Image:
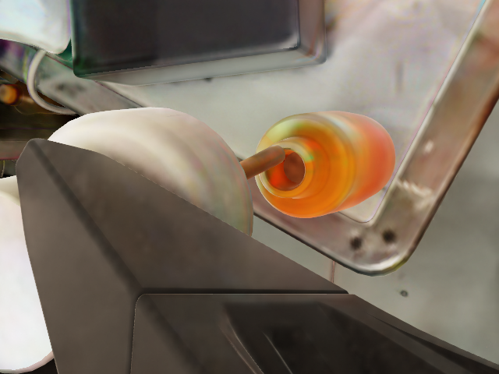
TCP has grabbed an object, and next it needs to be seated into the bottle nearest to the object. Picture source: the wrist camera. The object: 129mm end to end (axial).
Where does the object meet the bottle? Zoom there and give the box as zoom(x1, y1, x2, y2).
zoom(200, 60, 340, 200)
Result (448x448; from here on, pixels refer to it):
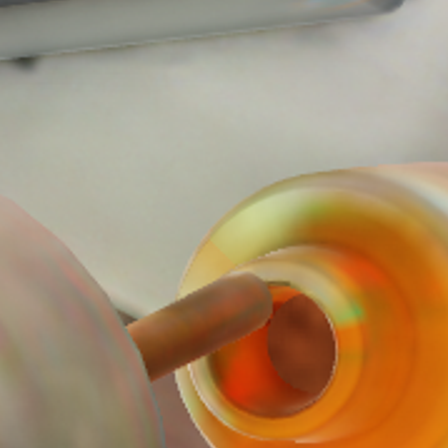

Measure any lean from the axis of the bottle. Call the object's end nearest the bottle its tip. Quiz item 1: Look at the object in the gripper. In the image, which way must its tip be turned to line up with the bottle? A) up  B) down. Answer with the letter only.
B

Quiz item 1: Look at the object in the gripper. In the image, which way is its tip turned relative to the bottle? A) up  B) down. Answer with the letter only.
A

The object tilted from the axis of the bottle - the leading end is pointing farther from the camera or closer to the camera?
farther

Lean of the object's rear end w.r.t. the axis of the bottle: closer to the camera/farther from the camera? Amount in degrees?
closer, 5 degrees

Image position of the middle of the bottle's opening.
(271, 350)

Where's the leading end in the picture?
(244, 301)

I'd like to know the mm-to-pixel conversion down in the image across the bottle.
9.1

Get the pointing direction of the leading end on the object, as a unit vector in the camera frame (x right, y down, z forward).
[0.31, -0.17, 0.93]

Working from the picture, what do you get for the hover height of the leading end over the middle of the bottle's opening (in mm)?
4 mm

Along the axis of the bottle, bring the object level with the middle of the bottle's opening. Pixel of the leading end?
(256, 300)

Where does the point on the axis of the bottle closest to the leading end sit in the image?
(259, 352)
